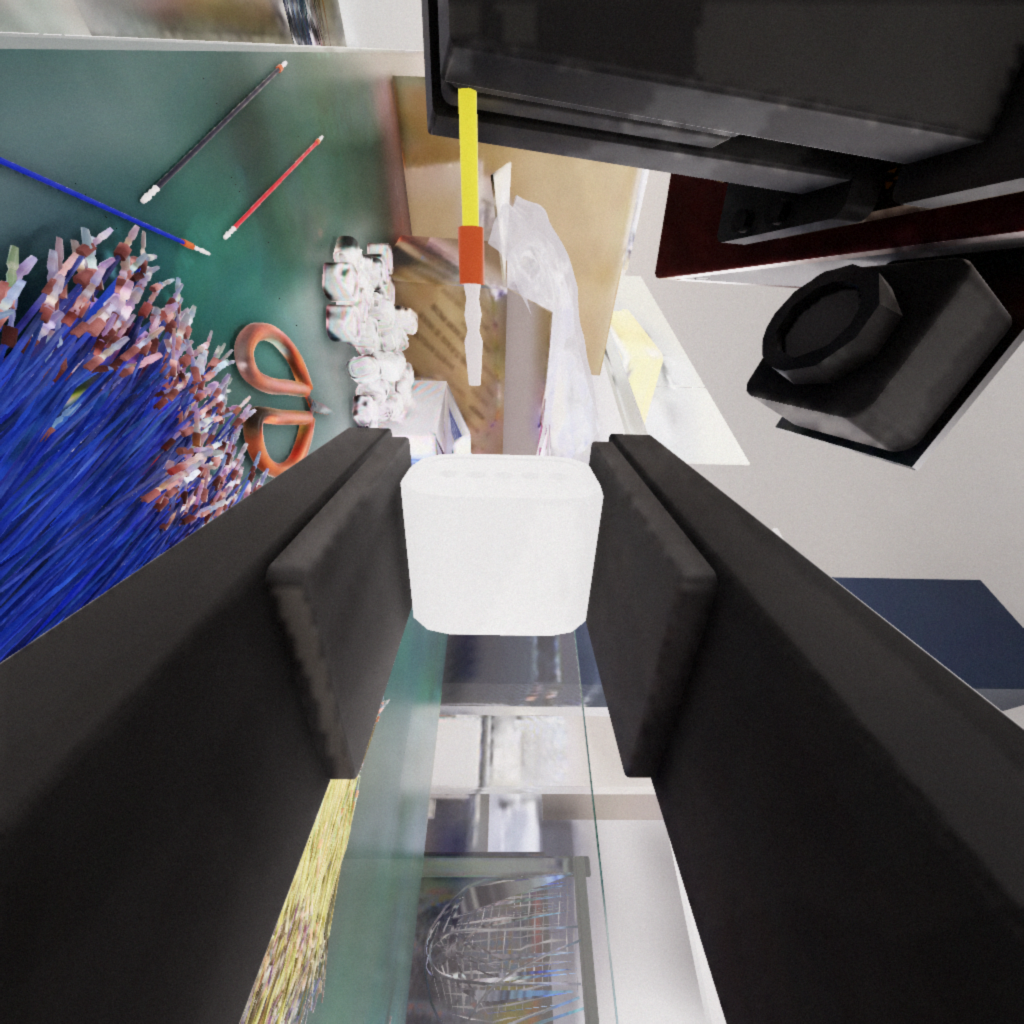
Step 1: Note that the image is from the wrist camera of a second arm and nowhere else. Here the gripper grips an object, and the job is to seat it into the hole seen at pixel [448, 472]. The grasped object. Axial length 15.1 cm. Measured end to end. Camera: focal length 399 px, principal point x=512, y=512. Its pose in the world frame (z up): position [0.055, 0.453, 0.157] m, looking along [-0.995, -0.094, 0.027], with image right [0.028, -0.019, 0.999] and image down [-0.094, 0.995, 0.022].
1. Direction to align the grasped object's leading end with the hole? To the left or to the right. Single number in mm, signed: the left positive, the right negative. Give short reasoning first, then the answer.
Leading end at x=474, y=384, hole at x=448, y=472
Gap along the axis ≈ 12.6 mm
Pushed straight in, it lands at x=475, y=471
Its miss has a component of 26.9 px to the right
Scale that way ≈ 6.73 px/mm
Offset = 26.9 / 6.73 = 4.0 mm
=> 4.0
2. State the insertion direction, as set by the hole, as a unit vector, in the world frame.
[-0.52, 0.85, 0.00]
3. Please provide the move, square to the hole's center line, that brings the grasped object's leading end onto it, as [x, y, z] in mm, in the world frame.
[0.4, 0.2, -4.0]
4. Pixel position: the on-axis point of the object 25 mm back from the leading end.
x=468, y=146
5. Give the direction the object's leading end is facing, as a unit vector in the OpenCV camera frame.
[-0.02, 0.90, 0.44]
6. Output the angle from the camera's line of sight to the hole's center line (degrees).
70°
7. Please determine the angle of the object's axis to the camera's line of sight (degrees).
81°
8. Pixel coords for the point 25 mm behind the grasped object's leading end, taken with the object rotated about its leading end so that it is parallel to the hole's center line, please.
x=472, y=146
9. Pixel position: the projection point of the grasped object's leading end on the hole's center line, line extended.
x=445, y=384
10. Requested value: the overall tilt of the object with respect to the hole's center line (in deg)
1°
